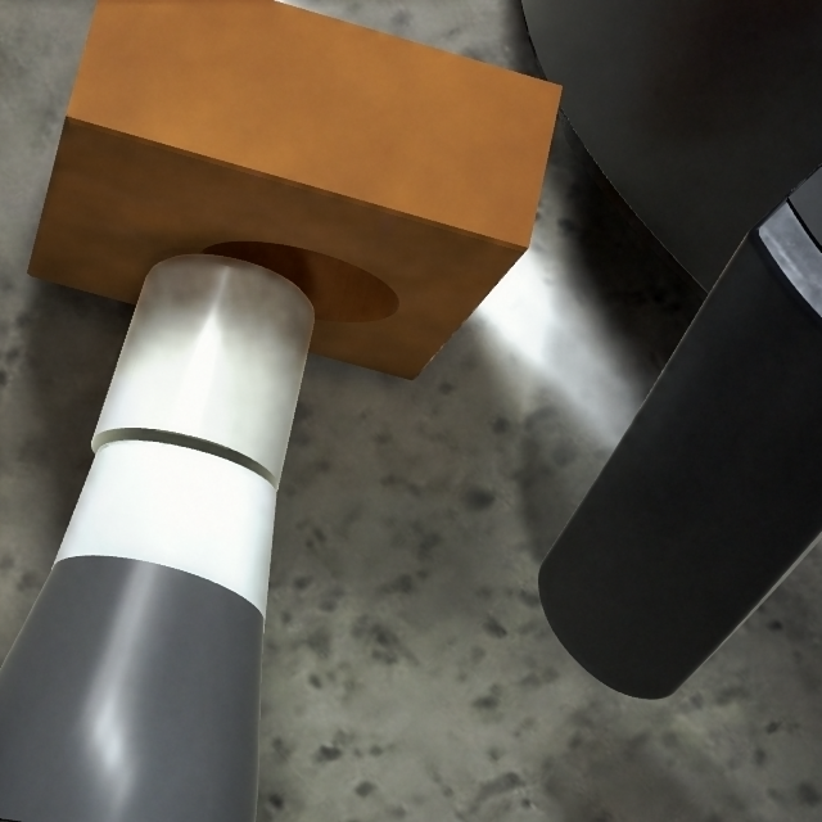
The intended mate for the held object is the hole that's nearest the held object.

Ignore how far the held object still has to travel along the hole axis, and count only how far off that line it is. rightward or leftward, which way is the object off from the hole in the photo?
leftward
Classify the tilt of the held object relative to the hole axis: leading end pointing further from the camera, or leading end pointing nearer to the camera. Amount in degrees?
4 deg further
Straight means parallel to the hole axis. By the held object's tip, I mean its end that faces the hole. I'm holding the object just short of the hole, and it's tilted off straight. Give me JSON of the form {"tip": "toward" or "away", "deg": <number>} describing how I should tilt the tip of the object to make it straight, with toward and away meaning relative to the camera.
{"tip": "toward", "deg": 4}
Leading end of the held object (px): (233, 287)
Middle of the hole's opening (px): (298, 283)
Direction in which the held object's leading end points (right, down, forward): [0.20, -0.91, 0.37]
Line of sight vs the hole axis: 71 deg
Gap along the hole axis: 0.34 cm
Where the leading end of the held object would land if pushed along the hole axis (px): (237, 269)
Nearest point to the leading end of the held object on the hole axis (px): (294, 300)
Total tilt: 4 deg
